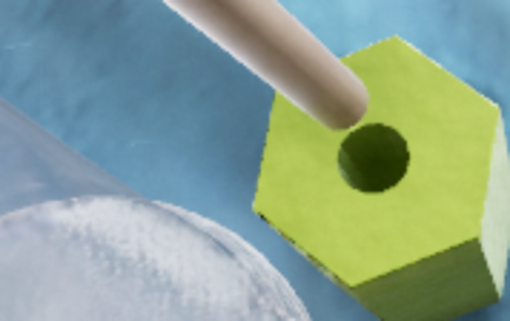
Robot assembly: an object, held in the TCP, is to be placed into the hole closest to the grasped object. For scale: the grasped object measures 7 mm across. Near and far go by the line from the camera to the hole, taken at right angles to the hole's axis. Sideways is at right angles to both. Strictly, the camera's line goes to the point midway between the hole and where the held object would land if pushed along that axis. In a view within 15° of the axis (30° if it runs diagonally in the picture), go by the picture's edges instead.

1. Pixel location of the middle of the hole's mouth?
(373,158)

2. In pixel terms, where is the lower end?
(343,104)

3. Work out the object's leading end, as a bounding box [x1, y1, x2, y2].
[316, 76, 370, 132]

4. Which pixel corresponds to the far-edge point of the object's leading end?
(330,81)

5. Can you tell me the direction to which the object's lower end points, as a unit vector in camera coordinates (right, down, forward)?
[0.40, 0.20, 0.89]

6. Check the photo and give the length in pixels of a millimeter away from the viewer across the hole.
7.5

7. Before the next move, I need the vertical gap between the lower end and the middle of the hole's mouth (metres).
0.0104

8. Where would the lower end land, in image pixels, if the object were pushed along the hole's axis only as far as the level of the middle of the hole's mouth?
(358,131)

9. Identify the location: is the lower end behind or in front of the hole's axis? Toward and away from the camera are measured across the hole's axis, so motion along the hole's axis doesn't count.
Behind

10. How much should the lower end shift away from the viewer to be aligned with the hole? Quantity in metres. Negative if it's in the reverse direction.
-0.0042

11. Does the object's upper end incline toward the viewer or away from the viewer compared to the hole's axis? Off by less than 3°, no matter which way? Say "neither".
Away

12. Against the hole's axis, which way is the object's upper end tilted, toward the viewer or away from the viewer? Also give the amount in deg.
5° away
